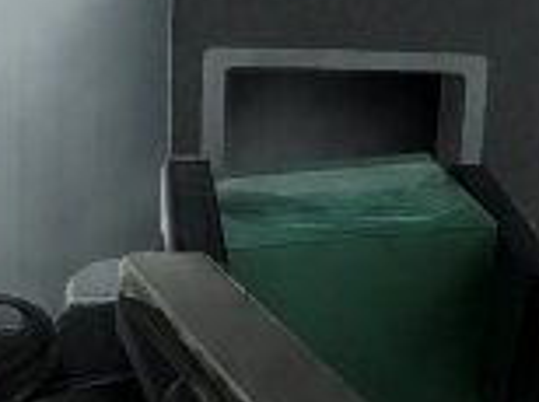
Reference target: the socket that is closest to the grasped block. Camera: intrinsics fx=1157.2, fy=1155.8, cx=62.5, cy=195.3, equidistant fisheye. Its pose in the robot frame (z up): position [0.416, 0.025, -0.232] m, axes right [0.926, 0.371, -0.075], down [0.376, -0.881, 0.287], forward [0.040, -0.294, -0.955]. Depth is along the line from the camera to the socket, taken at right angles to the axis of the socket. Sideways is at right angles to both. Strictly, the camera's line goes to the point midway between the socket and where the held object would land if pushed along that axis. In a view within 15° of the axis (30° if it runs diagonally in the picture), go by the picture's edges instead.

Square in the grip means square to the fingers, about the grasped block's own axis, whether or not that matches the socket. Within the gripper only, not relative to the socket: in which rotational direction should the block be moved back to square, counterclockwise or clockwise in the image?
Clockwise
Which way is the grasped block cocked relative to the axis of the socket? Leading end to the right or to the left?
left
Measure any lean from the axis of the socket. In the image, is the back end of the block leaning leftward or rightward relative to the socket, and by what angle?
Rightward, 2°
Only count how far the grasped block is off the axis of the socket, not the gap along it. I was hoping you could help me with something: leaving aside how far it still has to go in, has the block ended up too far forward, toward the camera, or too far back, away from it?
back
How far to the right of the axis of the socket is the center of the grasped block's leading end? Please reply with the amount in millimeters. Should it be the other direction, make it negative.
-10
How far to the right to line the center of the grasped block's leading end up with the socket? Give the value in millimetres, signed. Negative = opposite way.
10
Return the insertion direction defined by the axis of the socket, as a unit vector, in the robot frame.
[0.00, 0.00, -1.00]
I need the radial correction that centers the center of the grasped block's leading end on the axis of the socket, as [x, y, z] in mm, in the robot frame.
[4.4, 9.5, 0.0]
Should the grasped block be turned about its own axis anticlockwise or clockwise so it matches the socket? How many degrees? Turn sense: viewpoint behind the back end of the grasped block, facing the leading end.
clockwise, 5°
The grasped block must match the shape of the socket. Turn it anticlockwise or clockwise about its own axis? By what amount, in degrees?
clockwise, 5°
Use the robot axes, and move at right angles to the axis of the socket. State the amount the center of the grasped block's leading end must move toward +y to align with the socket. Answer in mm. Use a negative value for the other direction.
10
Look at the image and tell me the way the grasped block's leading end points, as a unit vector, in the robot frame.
[-0.03, -0.02, -1.00]
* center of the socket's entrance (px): [342, 171]
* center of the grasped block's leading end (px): [315, 255]
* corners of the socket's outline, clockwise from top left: [225, 66], [467, 72], [449, 271], [218, 268]
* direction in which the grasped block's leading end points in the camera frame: [0.04, -0.28, 0.96]
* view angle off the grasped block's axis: 22°
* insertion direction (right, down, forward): [0.08, -0.29, 0.96]
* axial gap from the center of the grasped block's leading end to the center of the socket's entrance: 24 mm
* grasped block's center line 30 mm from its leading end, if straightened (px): [344, 331]
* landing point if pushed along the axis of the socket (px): [297, 210]
